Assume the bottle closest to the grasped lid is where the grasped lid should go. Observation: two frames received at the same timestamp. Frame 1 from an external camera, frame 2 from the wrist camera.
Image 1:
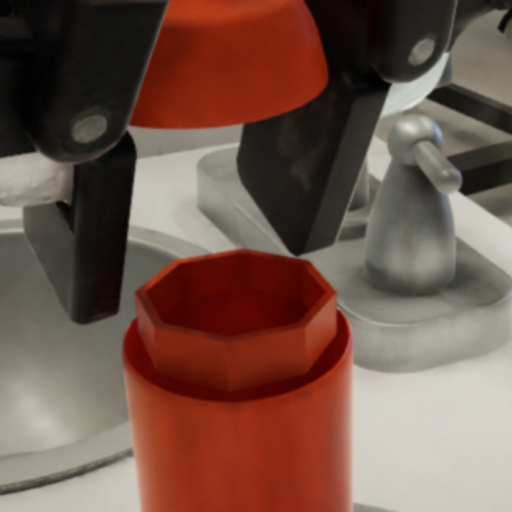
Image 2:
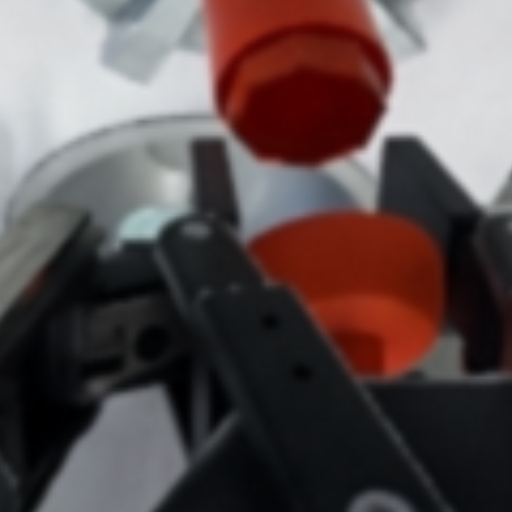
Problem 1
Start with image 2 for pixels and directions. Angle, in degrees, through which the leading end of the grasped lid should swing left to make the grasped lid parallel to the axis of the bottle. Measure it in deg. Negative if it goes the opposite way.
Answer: -1
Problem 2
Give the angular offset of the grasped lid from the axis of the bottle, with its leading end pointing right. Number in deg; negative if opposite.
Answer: -1
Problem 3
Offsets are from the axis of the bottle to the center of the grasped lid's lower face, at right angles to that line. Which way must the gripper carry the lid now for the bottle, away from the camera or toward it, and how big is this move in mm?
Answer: Toward the camera, 5.4 mm.
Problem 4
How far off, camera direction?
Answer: 5.4 mm too far from the camera.
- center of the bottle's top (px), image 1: (235, 292)
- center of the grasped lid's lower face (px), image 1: (200, 84)
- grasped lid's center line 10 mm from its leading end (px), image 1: (195, 12)
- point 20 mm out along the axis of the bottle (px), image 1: (229, 165)
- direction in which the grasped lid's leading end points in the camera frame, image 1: [0.01, 0.88, 0.48]
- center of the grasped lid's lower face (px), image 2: (330, 274)
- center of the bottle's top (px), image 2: (307, 118)
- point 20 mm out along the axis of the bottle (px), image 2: (320, 204)
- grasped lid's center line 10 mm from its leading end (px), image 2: (340, 329)
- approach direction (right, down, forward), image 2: [0.04, -0.70, 0.71]
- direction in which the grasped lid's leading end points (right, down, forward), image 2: [0.02, -0.70, 0.72]
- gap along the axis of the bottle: 30.5 mm
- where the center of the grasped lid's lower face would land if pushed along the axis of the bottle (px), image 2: (309, 137)
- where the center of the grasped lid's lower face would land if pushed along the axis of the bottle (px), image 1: (211, 280)
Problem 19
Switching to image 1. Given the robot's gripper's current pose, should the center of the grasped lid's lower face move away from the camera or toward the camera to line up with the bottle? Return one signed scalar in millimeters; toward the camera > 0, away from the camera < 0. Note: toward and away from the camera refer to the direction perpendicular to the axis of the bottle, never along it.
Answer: 4.2
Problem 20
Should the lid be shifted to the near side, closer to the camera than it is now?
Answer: Yes
